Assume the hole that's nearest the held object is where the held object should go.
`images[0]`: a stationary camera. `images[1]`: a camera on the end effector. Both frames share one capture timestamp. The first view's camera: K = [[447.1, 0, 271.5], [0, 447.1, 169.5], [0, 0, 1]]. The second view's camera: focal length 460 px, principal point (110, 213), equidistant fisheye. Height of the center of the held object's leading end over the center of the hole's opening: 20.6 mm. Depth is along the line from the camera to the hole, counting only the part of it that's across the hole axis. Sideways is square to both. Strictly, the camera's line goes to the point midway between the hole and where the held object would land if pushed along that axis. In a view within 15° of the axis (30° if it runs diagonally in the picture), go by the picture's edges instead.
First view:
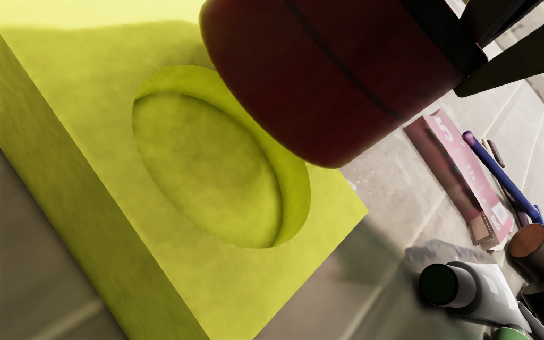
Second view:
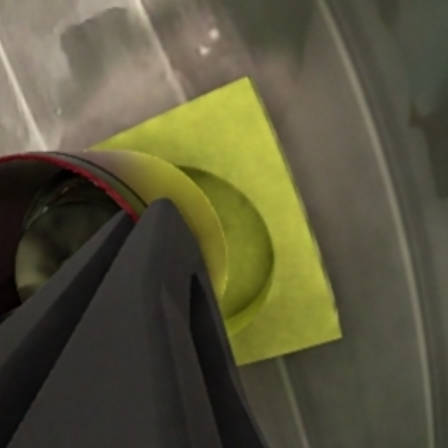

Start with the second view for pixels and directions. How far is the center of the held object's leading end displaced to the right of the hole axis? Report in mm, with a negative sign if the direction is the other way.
-13

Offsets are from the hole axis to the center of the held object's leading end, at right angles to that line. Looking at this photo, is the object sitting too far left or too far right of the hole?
It's sitting too far left.

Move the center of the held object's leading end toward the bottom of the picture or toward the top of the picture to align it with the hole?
Down

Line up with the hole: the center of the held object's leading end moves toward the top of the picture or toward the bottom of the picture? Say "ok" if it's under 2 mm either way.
Down

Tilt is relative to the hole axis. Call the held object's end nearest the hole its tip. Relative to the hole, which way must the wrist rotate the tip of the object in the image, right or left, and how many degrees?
Left, 4.4 degrees

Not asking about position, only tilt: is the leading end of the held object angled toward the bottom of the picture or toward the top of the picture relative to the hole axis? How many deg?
8.4 degrees down

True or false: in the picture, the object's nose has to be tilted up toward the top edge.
True
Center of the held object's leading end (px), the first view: (278, 84)
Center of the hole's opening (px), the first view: (232, 149)
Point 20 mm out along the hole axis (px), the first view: (271, 113)
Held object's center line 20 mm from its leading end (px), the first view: (326, 42)
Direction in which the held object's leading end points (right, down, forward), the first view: [-0.70, 0.55, 0.46]
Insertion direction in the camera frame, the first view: [-0.62, 0.50, 0.60]
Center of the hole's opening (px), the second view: (175, 262)
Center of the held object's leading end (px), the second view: (121, 258)
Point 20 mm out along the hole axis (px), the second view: (160, 287)
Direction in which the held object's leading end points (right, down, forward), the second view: [0.41, -0.13, 0.90]
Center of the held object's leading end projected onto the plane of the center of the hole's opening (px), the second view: (140, 237)
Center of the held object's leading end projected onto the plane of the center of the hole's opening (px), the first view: (241, 121)

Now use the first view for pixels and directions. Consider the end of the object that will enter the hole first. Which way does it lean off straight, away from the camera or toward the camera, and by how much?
Toward the camera, 9.3°
